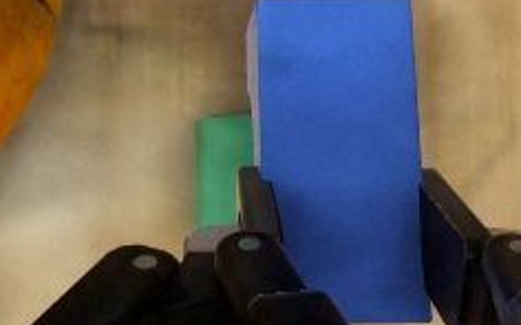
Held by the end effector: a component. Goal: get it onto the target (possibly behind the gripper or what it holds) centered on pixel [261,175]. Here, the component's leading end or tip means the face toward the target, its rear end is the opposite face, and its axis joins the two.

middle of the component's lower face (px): (313, 159)
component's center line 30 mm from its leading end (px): (334, 154)
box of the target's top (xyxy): [241, 114, 282, 238]
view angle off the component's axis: 9.9°
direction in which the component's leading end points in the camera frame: [0.00, 0.15, 0.99]

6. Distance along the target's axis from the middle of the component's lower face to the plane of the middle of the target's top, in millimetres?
Unclear when looking along the axis: about 0 to 12 mm. A side view would settle it.
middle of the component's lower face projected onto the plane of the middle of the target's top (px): (309, 160)

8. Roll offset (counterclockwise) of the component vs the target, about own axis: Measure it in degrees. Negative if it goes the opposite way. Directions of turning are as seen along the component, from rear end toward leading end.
0.9

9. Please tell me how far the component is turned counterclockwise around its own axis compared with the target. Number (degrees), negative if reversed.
0.9

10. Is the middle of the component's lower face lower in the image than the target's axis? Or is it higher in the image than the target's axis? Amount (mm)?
higher, 4 mm

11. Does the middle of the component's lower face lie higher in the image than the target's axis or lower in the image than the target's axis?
higher

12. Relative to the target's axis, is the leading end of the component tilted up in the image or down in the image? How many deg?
up, 0.5°
